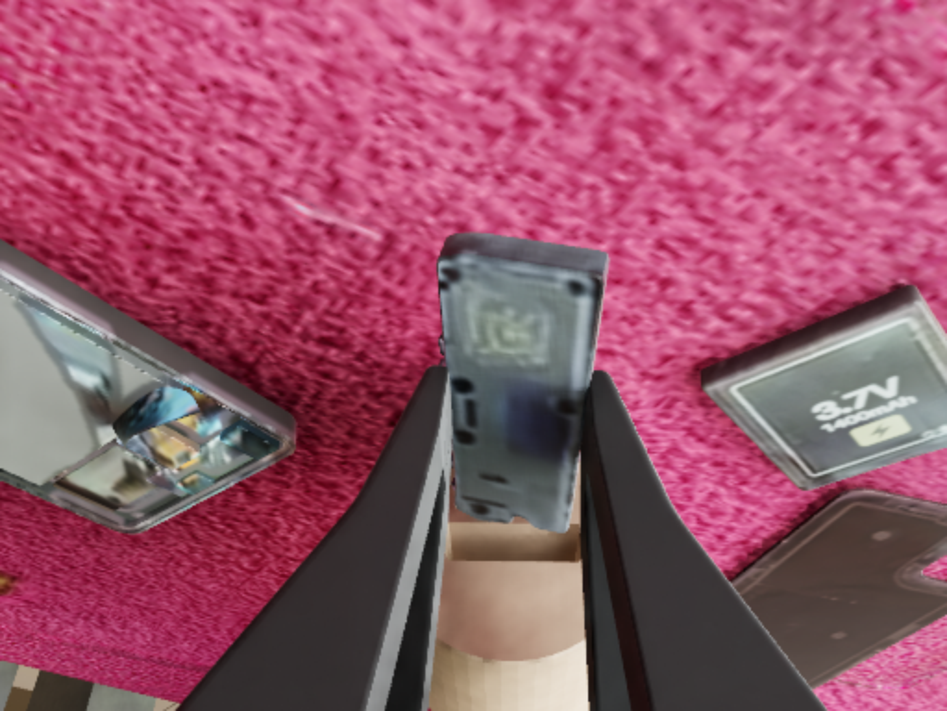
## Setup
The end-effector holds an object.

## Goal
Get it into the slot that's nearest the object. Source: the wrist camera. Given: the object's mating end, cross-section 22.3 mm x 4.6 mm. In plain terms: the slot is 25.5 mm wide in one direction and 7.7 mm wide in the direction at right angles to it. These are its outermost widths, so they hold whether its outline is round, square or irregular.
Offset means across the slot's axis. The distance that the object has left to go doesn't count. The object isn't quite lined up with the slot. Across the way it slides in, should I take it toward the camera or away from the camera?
toward
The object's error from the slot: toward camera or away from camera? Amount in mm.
Away from camera, 3.0 mm.
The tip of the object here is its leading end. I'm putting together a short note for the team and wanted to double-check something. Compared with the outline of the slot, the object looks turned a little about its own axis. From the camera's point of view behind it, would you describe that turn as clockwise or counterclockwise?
Clockwise
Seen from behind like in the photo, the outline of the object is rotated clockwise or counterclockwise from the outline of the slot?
clockwise
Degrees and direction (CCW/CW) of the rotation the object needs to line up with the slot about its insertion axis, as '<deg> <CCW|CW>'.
13 CCW
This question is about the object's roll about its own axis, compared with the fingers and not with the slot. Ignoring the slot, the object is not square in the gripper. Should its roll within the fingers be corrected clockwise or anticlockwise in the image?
Anticlockwise
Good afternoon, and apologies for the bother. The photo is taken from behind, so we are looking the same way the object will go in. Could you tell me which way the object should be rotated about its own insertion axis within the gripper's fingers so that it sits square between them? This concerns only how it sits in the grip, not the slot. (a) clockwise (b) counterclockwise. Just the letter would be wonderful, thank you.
b
